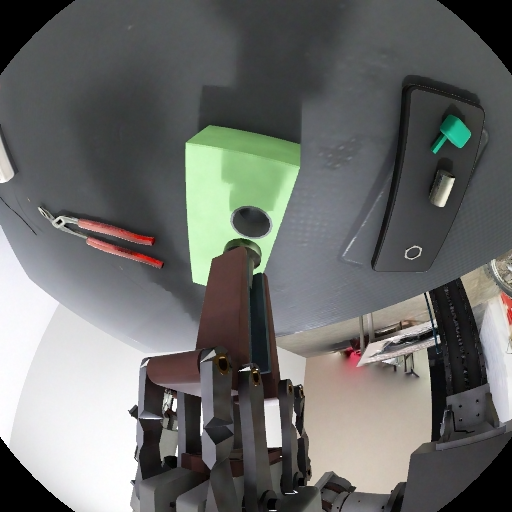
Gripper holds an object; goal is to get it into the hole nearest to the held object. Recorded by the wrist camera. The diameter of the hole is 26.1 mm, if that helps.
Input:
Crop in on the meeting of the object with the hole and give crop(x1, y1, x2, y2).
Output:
crop(190, 160, 300, 270)
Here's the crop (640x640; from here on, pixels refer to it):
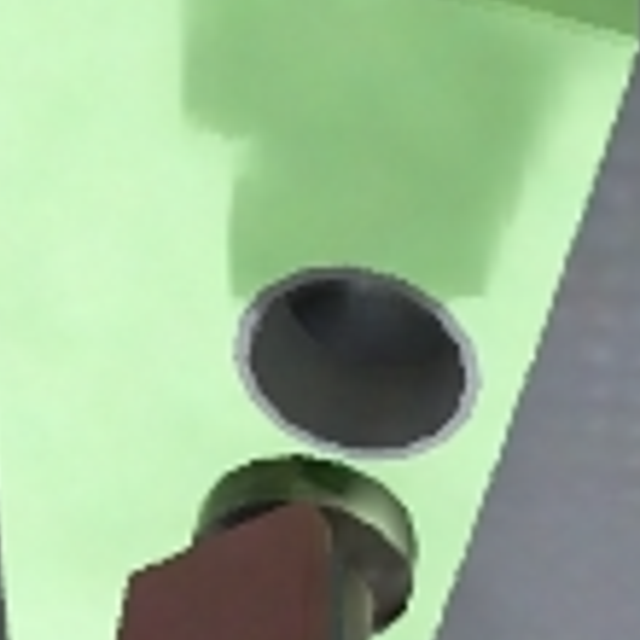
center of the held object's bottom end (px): (306,535)
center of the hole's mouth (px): (355,369)
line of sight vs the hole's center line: 41 deg
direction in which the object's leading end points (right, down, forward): [0.08, -0.74, 0.67]
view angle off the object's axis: 48 deg
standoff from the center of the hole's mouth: 22.9 mm
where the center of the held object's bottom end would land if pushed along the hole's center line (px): (348,397)
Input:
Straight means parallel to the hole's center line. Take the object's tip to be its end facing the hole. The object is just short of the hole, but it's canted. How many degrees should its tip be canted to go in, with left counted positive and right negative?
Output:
-5°
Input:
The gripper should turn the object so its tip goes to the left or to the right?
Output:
So the tip goes to the right.
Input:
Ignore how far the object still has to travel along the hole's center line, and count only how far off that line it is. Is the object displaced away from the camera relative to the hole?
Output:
Yes
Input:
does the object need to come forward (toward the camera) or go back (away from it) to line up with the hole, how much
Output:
forward, 4.6 mm
